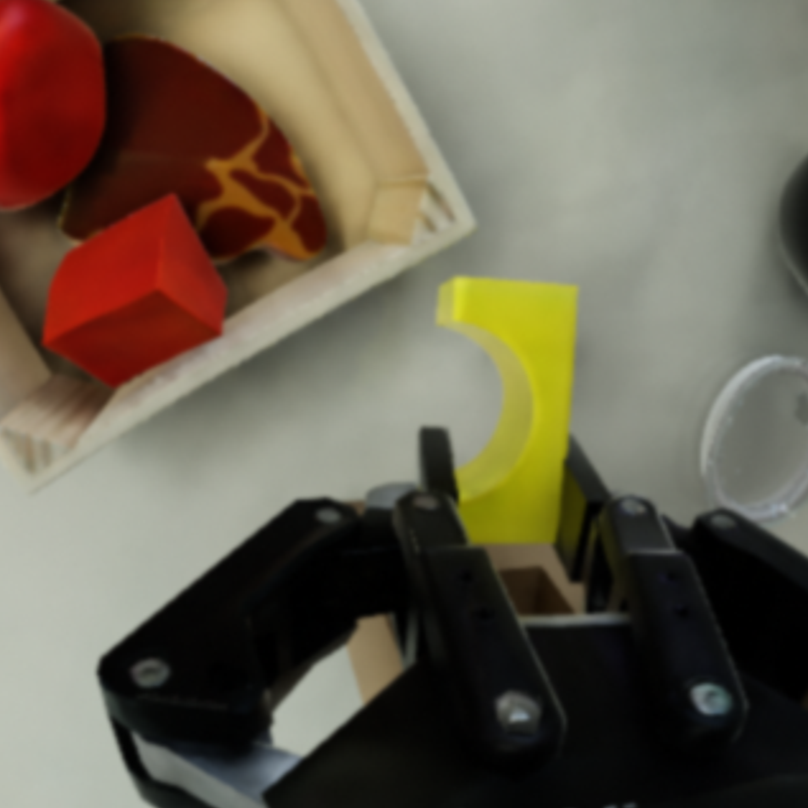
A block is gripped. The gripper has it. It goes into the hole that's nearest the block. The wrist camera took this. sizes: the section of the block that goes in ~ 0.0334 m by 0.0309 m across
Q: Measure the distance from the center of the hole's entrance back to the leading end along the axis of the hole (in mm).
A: 22.3 mm
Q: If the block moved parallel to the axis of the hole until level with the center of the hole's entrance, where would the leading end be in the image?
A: (483, 600)
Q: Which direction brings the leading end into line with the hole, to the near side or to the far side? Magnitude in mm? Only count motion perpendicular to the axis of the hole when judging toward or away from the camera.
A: far side, 2.4 mm
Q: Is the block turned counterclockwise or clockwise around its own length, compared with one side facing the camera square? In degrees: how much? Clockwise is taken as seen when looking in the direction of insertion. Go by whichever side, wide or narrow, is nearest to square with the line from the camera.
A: counterclockwise, 12 degrees
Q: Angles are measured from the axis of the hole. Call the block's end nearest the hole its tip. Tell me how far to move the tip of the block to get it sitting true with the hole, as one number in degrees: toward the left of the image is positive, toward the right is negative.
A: 2°
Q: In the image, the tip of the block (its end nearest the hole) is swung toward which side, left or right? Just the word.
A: right
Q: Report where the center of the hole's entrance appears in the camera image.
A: (514, 599)
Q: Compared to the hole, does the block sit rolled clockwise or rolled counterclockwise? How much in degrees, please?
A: clockwise, 11 degrees
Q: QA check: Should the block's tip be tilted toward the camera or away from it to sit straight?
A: The tip should be tilted 10° away from the camera.
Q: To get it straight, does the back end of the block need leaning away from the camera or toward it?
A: Toward the camera
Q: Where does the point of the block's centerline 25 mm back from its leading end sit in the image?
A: (499, 430)
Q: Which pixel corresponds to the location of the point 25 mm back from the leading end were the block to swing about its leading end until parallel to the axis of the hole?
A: (501, 434)
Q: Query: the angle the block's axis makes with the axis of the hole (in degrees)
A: 10 degrees
